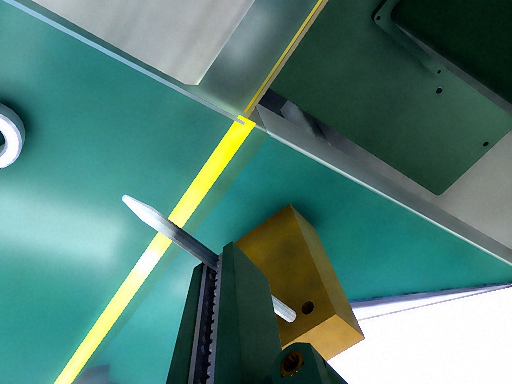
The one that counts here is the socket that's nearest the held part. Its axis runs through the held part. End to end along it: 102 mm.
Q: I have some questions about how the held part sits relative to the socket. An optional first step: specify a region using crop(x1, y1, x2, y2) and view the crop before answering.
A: crop(250, 284, 350, 384)
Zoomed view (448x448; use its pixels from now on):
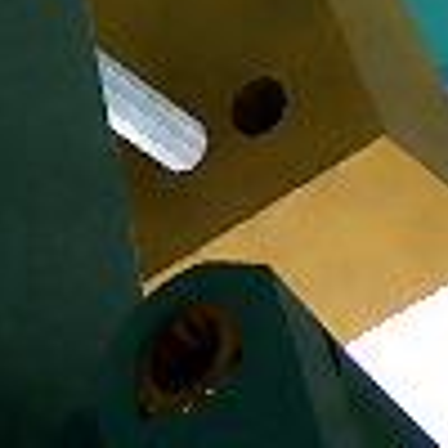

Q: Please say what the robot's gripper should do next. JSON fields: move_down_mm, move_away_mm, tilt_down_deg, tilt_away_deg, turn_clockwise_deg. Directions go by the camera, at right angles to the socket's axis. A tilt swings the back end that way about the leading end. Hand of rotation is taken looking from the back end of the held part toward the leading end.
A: {"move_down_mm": -7.6, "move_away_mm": -3.6, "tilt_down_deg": 0, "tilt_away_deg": 1, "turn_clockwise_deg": 0}

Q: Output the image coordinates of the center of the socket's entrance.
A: (258, 106)

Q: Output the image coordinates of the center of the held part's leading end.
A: (189, 149)

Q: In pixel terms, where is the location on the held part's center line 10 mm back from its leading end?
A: (136, 111)

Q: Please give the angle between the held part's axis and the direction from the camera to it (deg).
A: 39°

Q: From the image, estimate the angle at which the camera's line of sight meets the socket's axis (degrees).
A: 40°

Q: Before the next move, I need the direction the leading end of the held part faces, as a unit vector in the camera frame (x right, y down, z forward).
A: [0.58, 0.55, 0.61]

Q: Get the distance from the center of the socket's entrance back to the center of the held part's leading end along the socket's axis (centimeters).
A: 0.08 cm

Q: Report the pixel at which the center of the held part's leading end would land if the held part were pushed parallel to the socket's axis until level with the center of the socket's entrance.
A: (193, 152)

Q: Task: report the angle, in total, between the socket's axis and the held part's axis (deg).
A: 1°
